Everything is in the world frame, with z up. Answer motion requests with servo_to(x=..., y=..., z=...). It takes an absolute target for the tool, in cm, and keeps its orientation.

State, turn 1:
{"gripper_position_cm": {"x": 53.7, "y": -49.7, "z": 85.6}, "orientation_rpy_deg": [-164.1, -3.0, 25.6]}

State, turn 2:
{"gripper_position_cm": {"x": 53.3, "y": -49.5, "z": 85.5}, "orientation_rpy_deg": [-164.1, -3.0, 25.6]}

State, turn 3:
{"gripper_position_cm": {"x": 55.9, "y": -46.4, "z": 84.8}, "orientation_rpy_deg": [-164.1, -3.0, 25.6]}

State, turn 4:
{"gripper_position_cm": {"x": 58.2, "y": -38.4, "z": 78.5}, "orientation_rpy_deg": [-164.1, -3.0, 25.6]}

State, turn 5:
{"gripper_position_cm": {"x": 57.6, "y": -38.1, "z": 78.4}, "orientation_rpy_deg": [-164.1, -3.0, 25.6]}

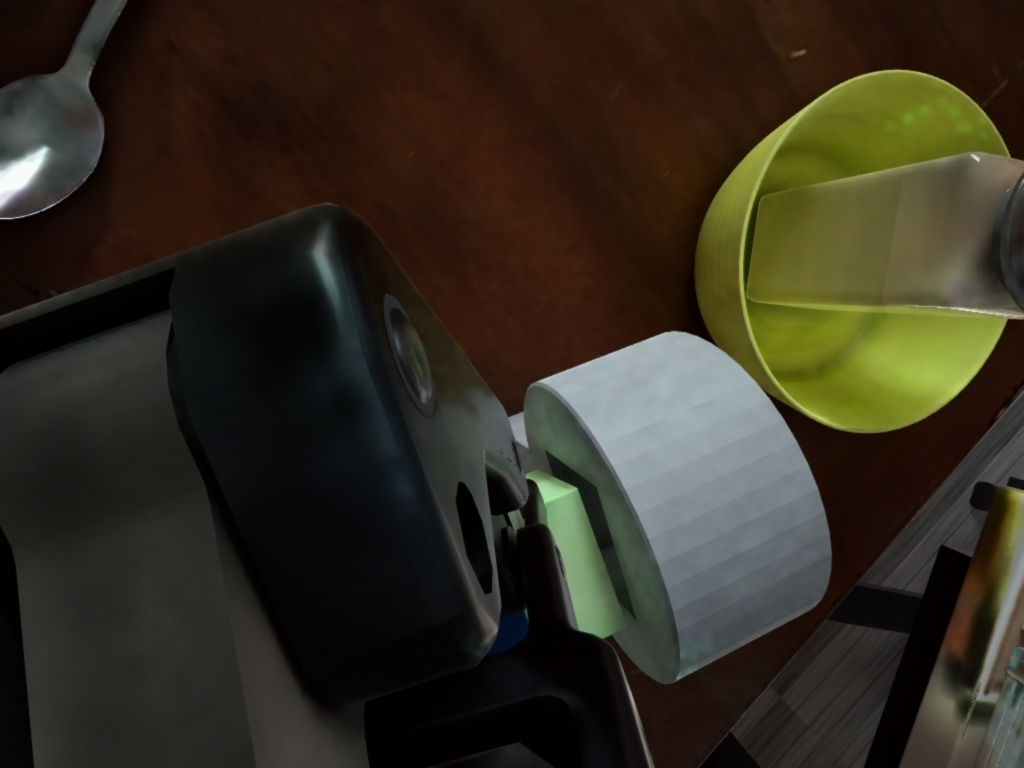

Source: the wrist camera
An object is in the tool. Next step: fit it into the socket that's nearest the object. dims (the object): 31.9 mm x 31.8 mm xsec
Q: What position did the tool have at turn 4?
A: {"x": 58.2, "y": -38.4, "z": 78.5}
